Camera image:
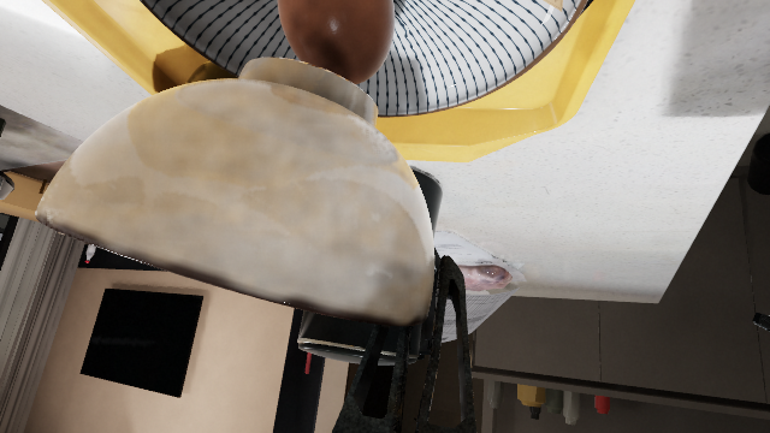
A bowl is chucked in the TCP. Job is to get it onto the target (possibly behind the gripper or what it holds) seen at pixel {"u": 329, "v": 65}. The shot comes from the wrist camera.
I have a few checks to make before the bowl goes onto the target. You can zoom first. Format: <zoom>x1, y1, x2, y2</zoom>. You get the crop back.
<zoom>140, 0, 530, 390</zoom>
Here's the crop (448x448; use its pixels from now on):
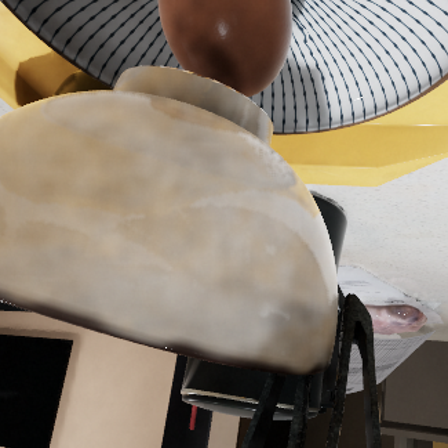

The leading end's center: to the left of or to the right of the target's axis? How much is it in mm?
left, 4.2 mm

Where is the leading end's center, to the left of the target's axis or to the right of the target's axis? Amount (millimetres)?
left, 4.2 mm

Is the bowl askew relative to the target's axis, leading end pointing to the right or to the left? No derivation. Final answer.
right

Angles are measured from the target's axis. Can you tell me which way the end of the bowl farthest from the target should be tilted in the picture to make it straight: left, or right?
Right

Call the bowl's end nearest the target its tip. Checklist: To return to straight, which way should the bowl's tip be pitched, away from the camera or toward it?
The tip should be pitched 11° away from the camera.

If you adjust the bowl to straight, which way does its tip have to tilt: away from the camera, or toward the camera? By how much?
Away from the camera, 11 degrees

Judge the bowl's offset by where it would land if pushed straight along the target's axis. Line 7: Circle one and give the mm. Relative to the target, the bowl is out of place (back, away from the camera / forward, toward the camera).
Forward, toward the camera, 5.4 mm

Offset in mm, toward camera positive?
5.4 mm

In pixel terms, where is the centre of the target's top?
(218, 75)

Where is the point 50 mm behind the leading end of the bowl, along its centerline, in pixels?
(153, 266)

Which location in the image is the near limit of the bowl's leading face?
(201, 72)

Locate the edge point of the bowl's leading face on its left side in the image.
(119, 79)

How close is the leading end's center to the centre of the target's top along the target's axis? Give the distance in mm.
15.1 mm

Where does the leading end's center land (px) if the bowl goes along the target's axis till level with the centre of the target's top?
(206, 62)

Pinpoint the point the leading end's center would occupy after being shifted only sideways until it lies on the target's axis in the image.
(210, 116)

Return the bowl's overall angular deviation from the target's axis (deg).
12°
